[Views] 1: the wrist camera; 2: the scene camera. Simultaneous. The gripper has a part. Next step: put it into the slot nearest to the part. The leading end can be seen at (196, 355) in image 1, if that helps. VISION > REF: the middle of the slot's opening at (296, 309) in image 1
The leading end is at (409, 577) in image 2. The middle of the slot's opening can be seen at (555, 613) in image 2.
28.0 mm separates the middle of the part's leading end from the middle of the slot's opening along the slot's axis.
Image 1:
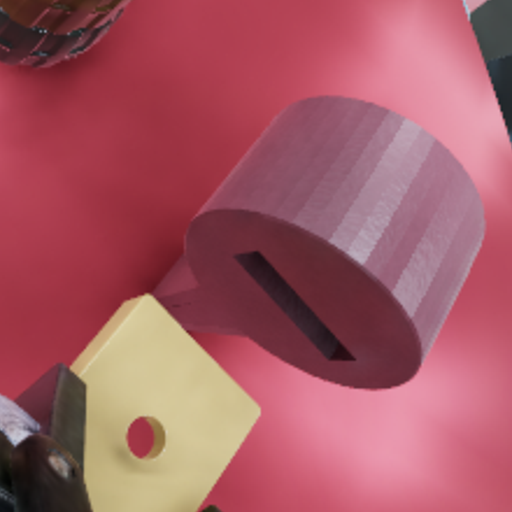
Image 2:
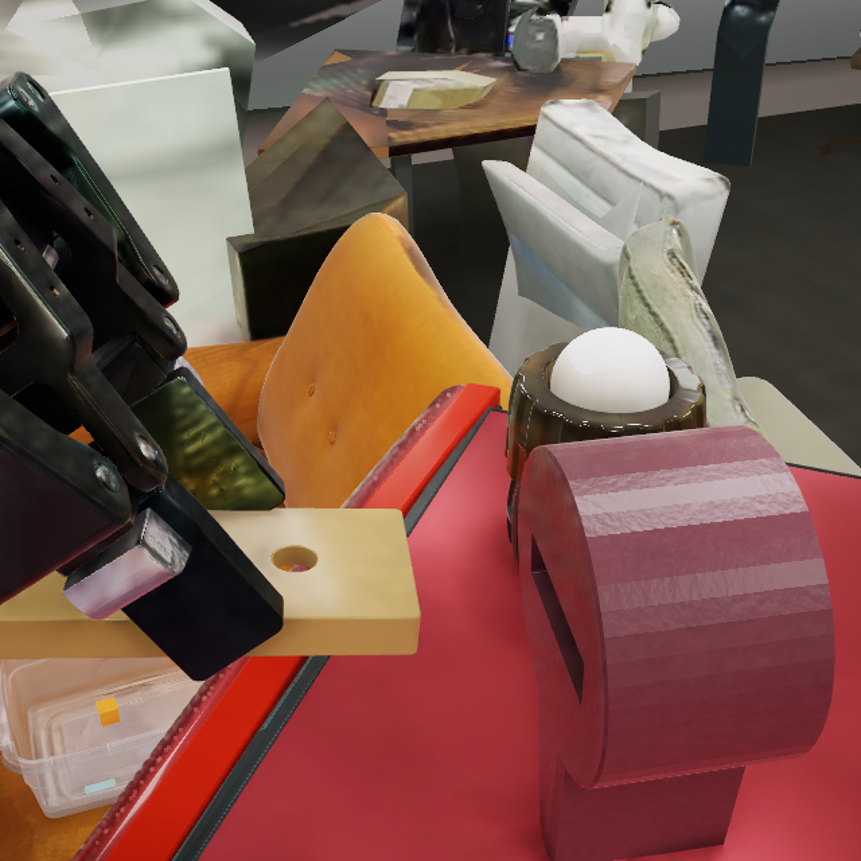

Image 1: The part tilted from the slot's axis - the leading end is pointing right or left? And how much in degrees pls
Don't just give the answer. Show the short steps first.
Leading end at (196, 355)
30 mm back along its center line: (120, 457)
If it were straight, that would be at (116, 459)
The difference has a component of 2.9 px right
At about 4.71 px/mm, that's 2.9 / 4.71 = 0.6 mm
Its tail end leans asin(0.6 / 30) = 1° that way, so its leading end points left
Answer: left, 1°

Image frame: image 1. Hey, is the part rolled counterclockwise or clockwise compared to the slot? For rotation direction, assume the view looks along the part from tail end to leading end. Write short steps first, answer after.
Across its leading end, its midline runs from (137, 294) to (251, 411)
Matched to the slot, that would run from (139, 293) to (248, 411)
So it's rolled about 3° counterclockwise
Answer: counterclockwise

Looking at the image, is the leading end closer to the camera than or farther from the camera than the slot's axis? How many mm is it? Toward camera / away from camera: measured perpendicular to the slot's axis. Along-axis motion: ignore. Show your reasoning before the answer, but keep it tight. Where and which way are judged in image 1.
Image 1: leading end at (196, 355), slot at (296, 309)
Image 2: leading end at (409, 577), slot at (555, 613)
Let g be the gap along the axis, d the offset away from image 1's camera, and s the offset to the right in image 1
s ≈ -13.1 mm
In image 1 it looks 21.2 mm out along the axis: 0.9 g + 0.44 d + 0.02 s = 21.2
In image 2 it looks -11.5 mm across the axis (down is positive): 0.97 d + 0.25 s = -11.5
Solving: g = 28.0 mm, d = -8.5 mm
Answer: closer, 8.5 mm

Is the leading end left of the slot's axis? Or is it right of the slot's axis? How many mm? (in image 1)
left, 13.1 mm

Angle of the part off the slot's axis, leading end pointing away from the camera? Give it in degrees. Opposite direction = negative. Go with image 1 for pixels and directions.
7

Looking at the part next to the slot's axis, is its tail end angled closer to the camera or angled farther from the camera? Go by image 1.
closer
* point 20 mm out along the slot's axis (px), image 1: (253, 371)
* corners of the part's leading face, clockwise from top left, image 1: (127, 298), (148, 290), (263, 410), (239, 412)
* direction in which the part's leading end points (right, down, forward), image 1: [0.55, -0.58, 0.61]
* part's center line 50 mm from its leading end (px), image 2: (170, 577)
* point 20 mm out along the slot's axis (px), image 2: (459, 625)
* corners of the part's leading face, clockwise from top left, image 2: (401, 508), (421, 617), (417, 655), (398, 543)
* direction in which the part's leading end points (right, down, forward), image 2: [0.99, 0.02, 0.15]
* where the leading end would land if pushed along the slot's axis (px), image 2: (537, 561)
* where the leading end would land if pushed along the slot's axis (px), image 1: (261, 267)
